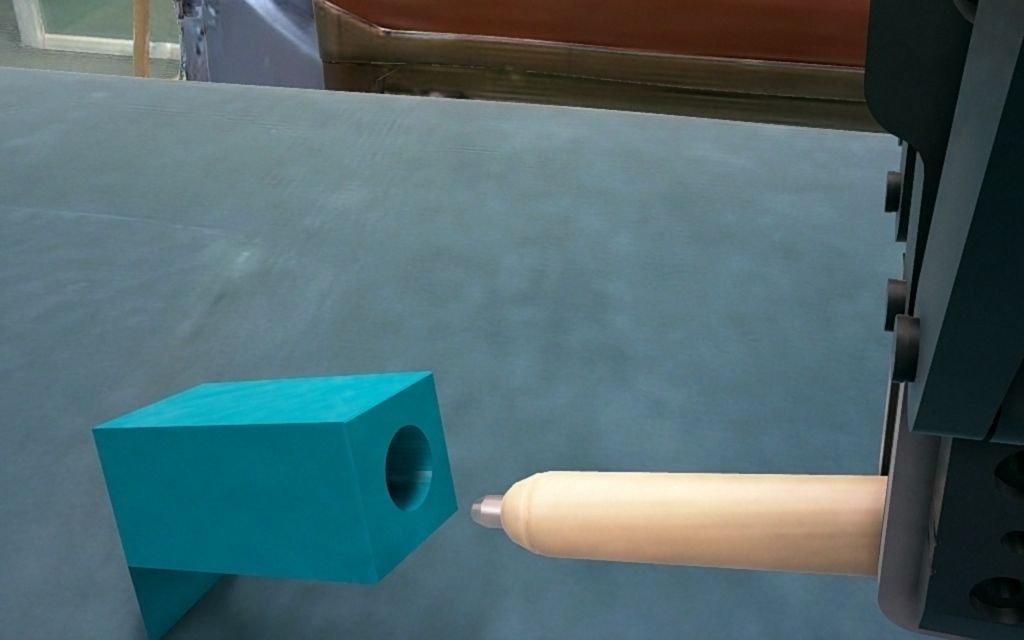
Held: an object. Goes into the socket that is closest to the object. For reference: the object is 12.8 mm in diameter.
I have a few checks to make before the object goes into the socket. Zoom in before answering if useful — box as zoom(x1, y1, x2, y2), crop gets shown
zoom(310, 110, 840, 640)
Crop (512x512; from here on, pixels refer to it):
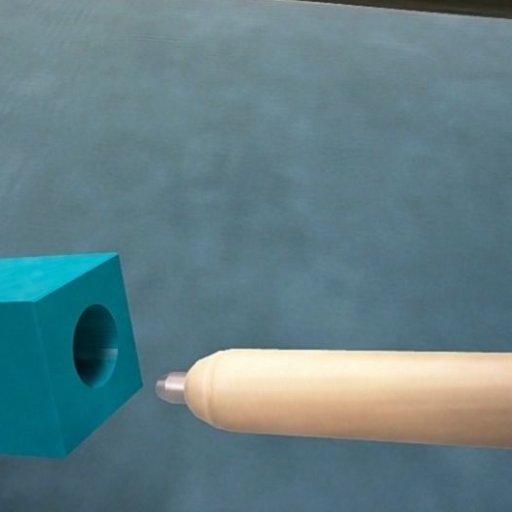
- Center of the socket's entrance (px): (96, 345)
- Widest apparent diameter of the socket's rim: 84 px
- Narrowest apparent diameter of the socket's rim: 45 px
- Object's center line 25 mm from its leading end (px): (303, 392)
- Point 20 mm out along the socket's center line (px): (200, 346)
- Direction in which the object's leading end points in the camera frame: [-0.90, 0.06, 0.44]
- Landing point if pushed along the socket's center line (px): (95, 385)
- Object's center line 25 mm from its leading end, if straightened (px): (303, 390)
